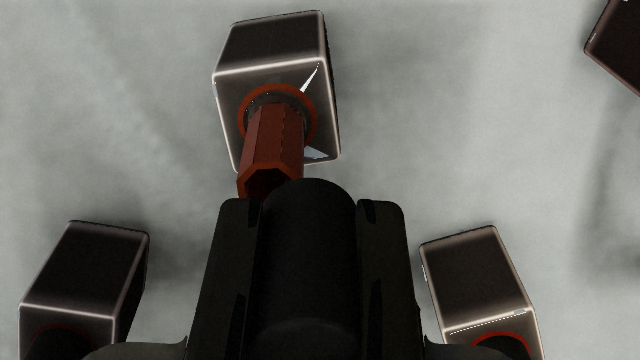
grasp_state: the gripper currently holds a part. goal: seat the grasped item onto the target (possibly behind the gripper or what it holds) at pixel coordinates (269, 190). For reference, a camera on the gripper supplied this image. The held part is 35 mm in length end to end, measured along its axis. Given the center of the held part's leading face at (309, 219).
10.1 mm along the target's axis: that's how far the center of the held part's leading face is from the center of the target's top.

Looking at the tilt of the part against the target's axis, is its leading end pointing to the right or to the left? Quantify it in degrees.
0°
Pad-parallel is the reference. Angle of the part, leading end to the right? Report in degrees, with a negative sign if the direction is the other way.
-1
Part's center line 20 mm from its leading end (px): (308, 295)
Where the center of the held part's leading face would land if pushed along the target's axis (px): (309, 190)
